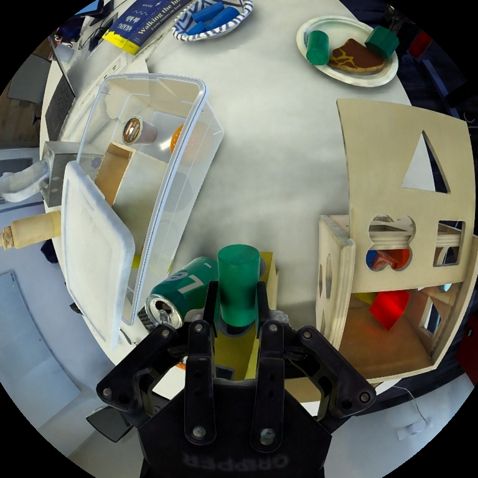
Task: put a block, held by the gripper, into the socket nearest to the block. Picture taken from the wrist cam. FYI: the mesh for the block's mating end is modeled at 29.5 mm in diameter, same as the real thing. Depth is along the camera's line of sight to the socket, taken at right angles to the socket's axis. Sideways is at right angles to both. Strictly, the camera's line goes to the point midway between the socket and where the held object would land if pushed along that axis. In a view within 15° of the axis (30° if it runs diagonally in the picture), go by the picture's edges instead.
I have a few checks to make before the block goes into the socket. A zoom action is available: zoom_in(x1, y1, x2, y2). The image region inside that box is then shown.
zoom_in(170, 240, 300, 370)
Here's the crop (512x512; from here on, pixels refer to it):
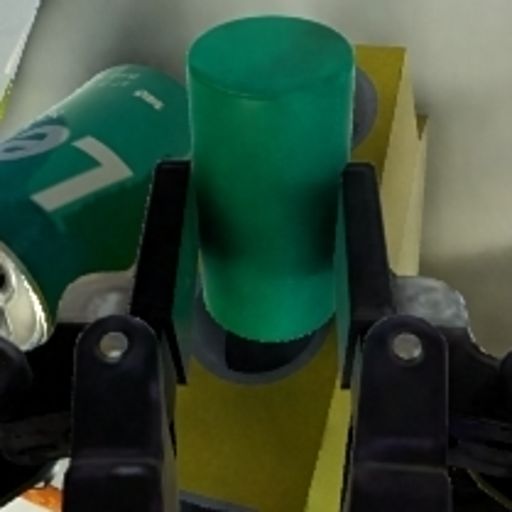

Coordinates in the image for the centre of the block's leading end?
[272, 292]

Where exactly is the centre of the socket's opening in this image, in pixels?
[256, 311]

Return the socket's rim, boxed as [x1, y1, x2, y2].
[193, 252, 321, 373]

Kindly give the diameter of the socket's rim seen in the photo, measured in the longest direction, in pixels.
131

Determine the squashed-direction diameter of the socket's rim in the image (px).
118

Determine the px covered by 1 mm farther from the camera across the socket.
3.9

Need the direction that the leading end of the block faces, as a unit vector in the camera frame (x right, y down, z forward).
[0.01, 0.91, 0.41]

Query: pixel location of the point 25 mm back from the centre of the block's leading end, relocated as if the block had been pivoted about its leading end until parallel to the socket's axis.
[242, 245]

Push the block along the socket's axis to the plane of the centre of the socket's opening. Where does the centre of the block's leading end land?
[281, 307]

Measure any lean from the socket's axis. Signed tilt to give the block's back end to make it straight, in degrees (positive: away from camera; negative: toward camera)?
-14°

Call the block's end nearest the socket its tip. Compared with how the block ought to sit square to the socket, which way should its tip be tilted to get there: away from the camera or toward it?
Away from the camera
